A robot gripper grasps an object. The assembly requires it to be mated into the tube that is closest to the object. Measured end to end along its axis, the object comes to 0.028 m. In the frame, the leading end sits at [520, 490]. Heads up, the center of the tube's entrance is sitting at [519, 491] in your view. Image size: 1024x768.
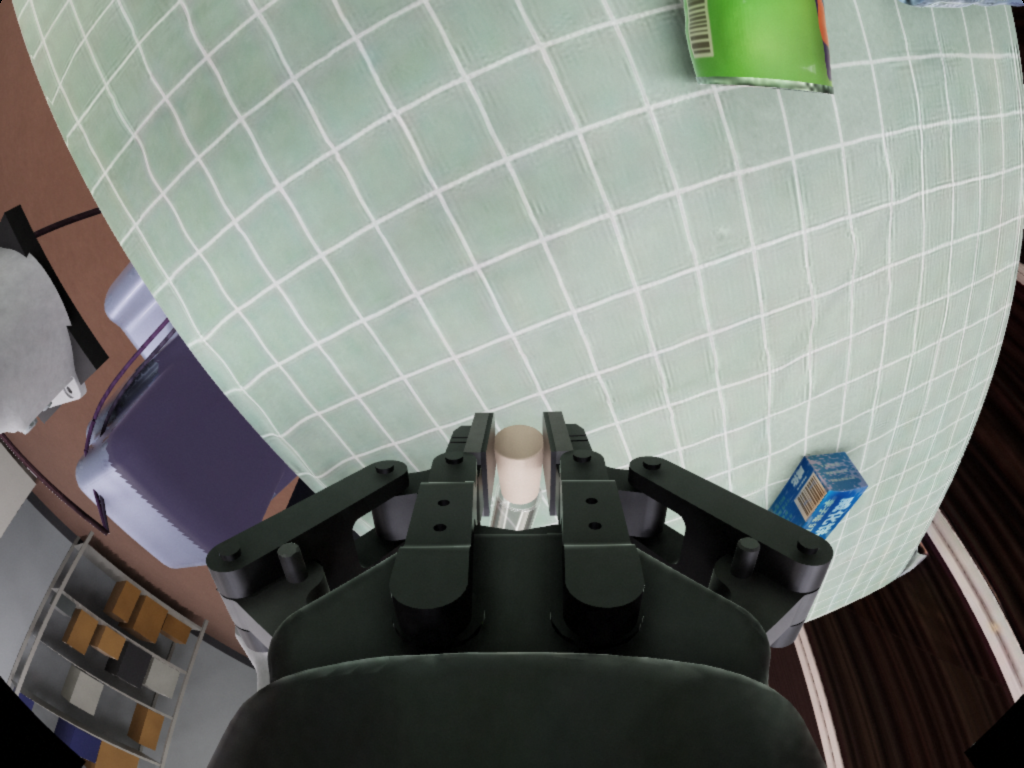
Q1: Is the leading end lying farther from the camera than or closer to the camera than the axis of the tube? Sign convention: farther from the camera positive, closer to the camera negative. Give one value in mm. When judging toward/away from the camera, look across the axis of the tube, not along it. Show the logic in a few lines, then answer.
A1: Leading end at [520, 490], tube at [519, 491]
Gap along the axis ≈ 3.0 mm
Pushed straight in, it lands at [519, 494]
Its miss has a component of 3.0 px closer to the camera
Scale that way ≈ 1.86 px/mm
Offset = 3.0 / 1.86 = 1.6 mm
So: -1.6
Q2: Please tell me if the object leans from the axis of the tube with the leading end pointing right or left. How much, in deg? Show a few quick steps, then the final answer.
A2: Leading end at [520, 490]
20 mm back along its center line: [519, 456]
If it were straight, that would be at [528, 457]
The difference has a component of 9.4 px left
At about 2.67 px/mm, that's 9.4 / 2.67 = 3.5 mm
Its tail end leans asin(3.5 / 20) = 10° that way, so its leading end points right
So: Right, 10 degrees
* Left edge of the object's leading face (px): [501, 487]
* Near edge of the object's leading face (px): [516, 505]
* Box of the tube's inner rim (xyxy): [498, 476, 539, 508]
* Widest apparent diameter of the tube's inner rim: 41 px
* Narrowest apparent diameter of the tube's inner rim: 31 px
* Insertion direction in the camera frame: [-0.15, 0.79, 0.60]
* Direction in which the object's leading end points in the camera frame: [0.03, 0.81, 0.59]
